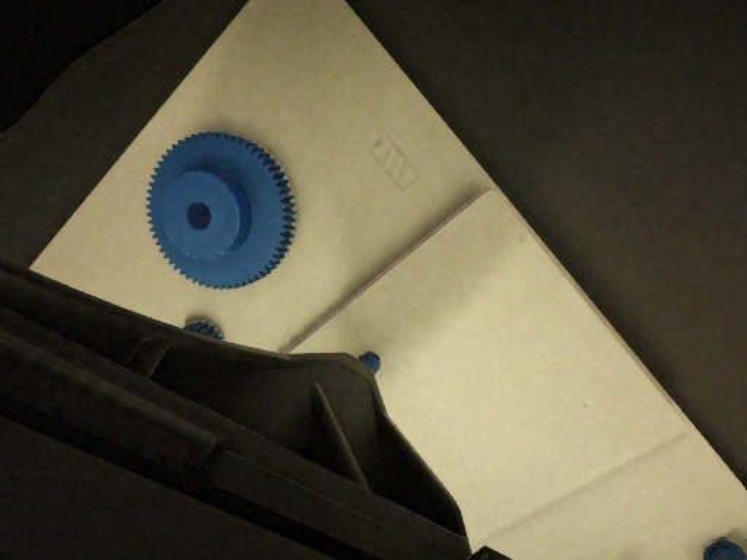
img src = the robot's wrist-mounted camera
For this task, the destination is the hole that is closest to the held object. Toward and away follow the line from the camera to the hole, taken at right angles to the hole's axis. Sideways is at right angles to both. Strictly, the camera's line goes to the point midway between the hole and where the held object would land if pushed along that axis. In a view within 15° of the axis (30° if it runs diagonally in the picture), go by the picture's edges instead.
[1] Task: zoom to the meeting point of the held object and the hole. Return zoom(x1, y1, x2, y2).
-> zoom(290, 280, 440, 430)
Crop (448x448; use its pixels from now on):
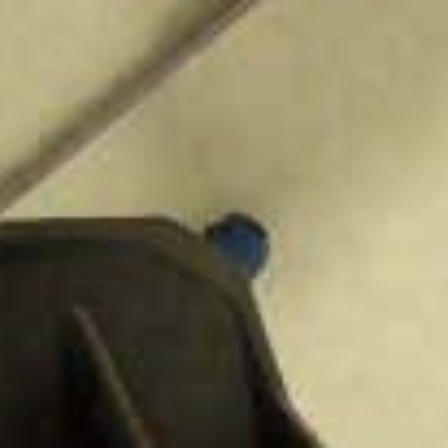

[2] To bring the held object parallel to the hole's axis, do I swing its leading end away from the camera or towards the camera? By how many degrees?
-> Can't tell exactly from this view: somewhere between 17 degrees towards and 19 degrees away. A closer look or another angle would help.
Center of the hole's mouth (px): (234, 246)
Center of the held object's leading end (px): (233, 249)
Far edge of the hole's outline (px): (218, 274)
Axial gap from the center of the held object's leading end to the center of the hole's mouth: 2 mm
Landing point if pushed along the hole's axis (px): (236, 244)
